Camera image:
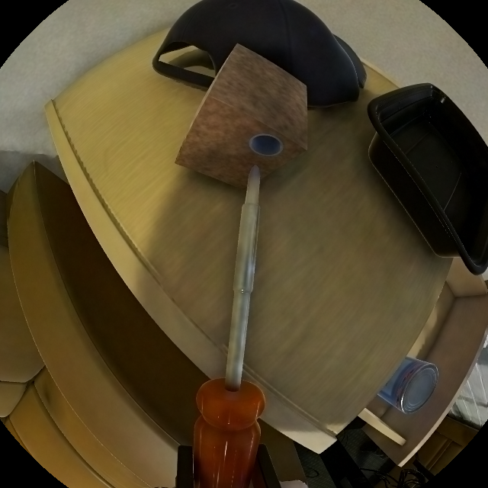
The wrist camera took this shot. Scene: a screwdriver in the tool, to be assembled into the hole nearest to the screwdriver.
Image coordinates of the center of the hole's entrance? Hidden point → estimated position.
(266, 145)
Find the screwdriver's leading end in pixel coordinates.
(255, 165)
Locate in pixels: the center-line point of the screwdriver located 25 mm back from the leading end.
(250, 213)
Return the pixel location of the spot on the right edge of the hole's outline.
(280, 148)
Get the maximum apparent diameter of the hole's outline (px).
30 px
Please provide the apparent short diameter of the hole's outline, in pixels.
19 px
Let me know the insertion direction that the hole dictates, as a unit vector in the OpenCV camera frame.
[0.17, -0.96, 0.23]
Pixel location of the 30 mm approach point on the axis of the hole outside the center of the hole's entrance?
(256, 205)
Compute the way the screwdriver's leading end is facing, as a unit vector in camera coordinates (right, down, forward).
[0.10, -0.97, 0.22]
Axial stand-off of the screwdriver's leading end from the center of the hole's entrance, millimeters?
5.1 mm
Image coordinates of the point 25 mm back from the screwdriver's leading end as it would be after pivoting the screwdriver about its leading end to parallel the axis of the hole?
(246, 213)
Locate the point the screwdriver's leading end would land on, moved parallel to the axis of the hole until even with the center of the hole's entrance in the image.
(256, 157)
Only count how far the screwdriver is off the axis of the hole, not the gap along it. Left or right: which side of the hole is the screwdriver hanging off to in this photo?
left
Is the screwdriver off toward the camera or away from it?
away
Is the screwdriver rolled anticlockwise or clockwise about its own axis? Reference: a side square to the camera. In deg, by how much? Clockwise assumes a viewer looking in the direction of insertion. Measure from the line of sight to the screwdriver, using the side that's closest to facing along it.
clockwise, 14 deg
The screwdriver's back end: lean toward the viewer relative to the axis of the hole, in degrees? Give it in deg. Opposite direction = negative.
0
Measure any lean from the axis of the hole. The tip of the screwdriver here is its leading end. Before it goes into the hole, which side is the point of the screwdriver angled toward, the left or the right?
It's angled toward the left.
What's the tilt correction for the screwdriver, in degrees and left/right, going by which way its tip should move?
4° right
